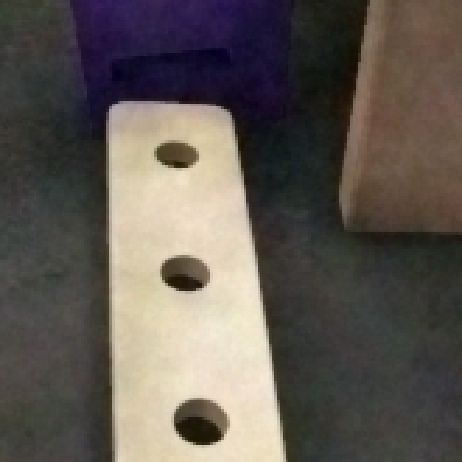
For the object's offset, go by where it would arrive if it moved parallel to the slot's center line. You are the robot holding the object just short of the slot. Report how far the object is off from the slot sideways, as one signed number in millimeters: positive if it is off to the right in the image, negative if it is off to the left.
-3.1 mm
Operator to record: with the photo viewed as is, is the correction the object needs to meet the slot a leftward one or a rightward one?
Rightward
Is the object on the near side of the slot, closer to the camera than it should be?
No
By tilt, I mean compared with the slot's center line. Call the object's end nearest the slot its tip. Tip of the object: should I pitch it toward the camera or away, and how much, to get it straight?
Toward, 3°
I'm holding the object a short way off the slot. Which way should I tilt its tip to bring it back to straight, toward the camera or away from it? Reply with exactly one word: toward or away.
toward
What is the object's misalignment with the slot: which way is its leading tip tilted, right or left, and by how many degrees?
Right, 3 degrees
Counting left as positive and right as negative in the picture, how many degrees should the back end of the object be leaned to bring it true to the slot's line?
-3°
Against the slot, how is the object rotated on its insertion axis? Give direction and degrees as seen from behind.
Clockwise 8°
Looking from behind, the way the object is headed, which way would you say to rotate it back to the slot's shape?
Counterclockwise.
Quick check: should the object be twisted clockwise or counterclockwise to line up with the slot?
counterclockwise
